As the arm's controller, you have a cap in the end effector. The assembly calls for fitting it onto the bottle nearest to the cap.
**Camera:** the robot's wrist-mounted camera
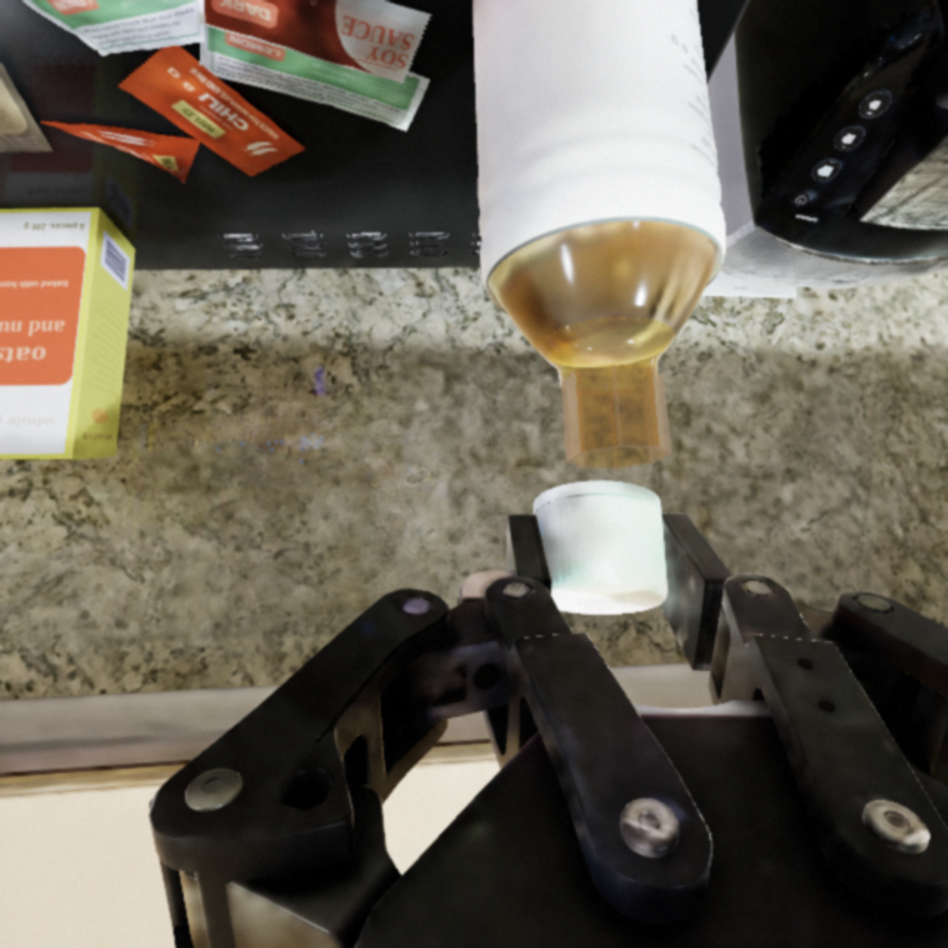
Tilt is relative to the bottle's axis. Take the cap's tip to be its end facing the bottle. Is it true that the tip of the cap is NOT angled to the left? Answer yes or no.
yes

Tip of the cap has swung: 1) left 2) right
2

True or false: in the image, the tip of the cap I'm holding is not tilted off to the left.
True

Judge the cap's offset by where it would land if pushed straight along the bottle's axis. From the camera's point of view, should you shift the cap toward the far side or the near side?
The far side

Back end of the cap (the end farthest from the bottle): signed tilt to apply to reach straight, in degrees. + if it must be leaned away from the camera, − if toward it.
14°

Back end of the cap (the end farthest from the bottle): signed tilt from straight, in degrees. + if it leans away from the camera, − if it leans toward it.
-14°

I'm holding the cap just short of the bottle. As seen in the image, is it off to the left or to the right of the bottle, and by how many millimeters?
To the left, 6.6 mm

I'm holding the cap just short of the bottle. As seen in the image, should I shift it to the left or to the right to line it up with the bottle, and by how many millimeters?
To the right, 6.6 mm
